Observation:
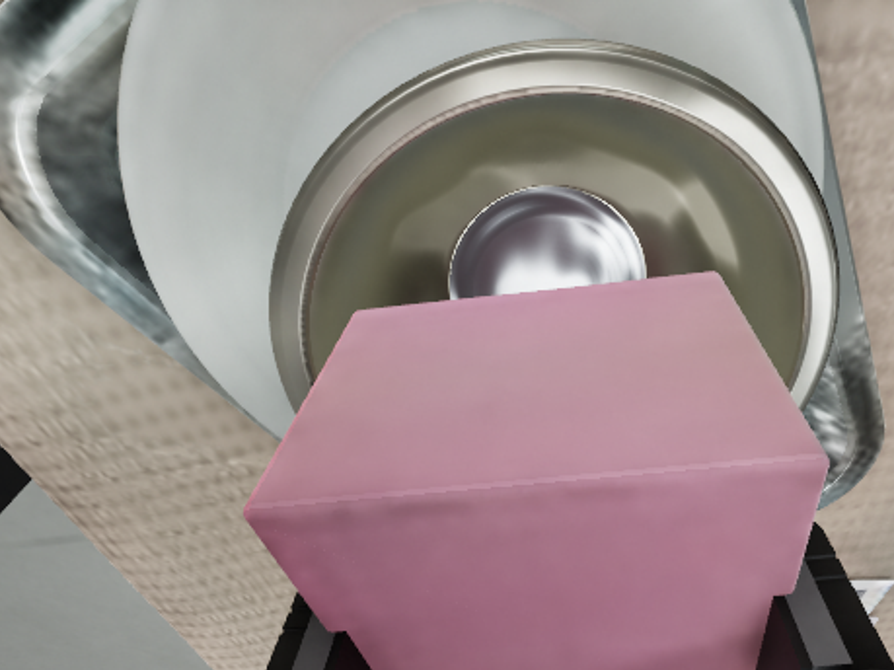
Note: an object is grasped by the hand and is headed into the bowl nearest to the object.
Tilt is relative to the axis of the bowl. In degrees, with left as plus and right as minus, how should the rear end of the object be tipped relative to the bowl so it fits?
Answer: -3.1°

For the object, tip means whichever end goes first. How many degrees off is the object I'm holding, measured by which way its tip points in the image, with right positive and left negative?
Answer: 3.1°

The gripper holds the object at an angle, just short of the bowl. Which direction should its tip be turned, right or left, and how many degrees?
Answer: Left, 3.1 degrees

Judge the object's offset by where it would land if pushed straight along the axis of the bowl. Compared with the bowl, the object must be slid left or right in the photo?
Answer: Right

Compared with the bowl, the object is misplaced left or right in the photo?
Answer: Left

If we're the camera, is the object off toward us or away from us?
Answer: away from us
